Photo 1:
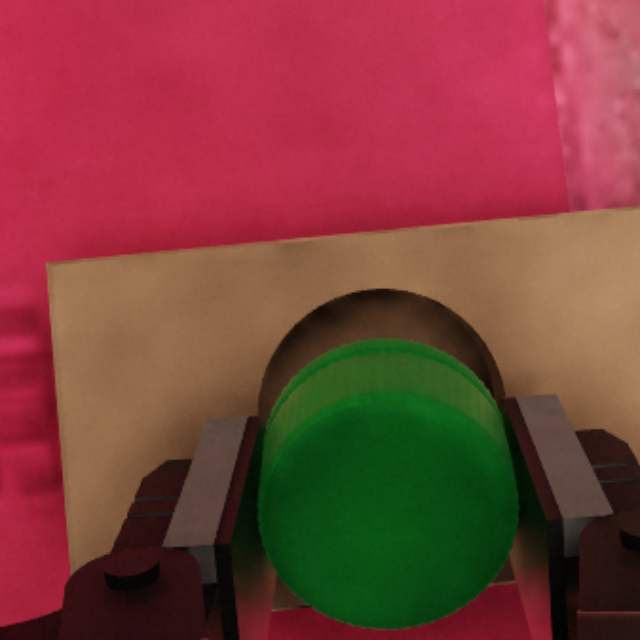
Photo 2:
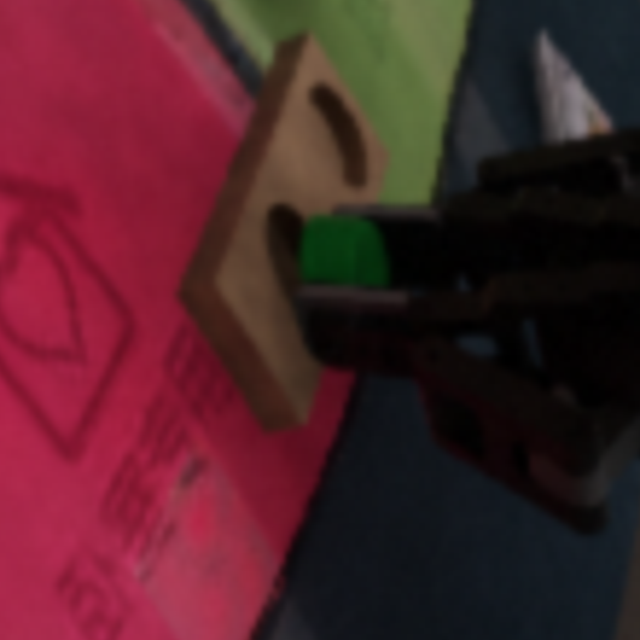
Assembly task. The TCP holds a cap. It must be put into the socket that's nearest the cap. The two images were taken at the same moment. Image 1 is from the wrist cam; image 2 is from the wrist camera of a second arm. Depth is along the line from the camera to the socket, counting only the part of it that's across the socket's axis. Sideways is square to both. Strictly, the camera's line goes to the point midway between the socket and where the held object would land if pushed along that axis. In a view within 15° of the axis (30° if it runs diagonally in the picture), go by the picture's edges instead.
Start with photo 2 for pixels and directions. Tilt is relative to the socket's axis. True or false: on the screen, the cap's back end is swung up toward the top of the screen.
False

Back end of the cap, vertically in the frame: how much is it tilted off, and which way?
18°, down

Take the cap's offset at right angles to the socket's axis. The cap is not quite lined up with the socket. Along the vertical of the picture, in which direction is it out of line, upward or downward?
Downward

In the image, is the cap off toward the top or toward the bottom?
Bottom

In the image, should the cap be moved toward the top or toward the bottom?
Top

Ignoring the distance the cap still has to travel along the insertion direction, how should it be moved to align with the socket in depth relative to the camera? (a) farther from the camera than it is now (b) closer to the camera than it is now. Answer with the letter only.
b

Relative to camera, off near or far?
Far

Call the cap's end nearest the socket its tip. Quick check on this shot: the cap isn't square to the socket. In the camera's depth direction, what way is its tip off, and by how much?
Toward the camera, 5°

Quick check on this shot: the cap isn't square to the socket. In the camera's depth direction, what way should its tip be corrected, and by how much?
Away from the camera, 5°

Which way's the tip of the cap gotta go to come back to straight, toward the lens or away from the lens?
Away
